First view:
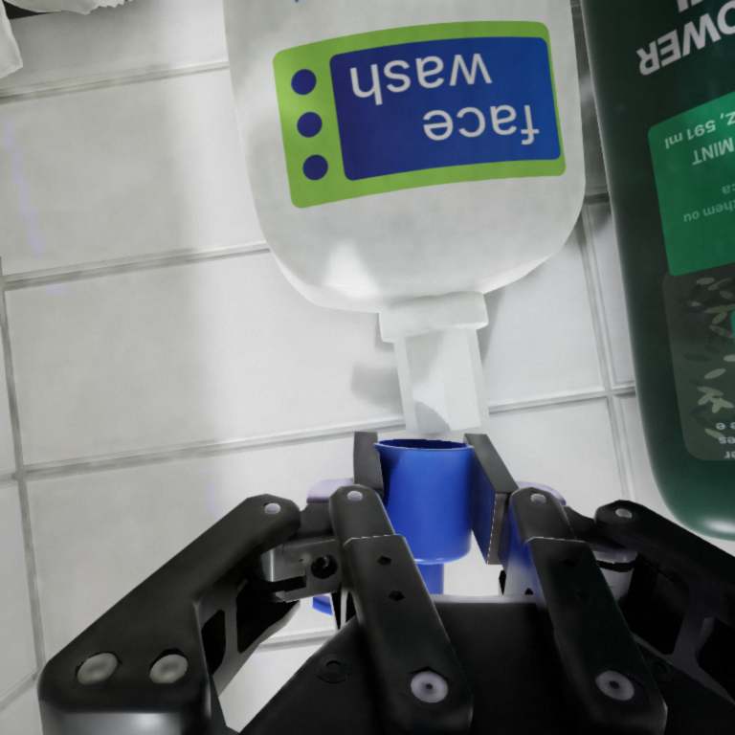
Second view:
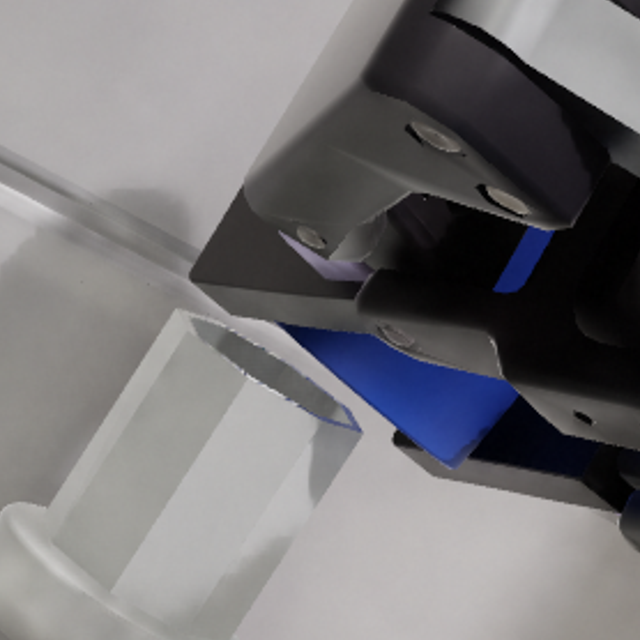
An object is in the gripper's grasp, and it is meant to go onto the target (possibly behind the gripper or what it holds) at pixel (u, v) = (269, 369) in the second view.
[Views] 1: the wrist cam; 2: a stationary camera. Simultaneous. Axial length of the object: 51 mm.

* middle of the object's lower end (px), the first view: [422, 443]
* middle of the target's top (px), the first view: [448, 428]
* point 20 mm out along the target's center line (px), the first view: [458, 494]
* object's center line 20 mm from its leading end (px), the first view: [421, 511]
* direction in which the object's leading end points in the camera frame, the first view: [0.02, -1.00, 0.03]
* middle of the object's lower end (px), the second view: [351, 384]
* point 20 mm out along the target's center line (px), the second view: [367, 219]
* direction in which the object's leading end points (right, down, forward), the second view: [-0.65, 0.76, 0.02]
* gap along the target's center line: 3 mm
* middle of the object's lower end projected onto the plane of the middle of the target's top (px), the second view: [335, 408]
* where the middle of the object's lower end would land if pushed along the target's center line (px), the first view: [421, 432]
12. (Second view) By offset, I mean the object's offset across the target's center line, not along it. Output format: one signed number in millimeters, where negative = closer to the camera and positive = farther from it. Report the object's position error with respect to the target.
2
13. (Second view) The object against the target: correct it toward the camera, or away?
toward the camera
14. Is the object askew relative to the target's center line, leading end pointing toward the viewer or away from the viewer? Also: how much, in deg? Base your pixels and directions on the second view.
6° toward
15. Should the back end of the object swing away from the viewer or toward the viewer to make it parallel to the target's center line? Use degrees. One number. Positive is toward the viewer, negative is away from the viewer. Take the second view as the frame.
6
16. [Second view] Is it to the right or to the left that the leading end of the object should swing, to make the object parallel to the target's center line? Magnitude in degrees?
7° right
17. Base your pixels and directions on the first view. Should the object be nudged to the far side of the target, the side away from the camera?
Yes
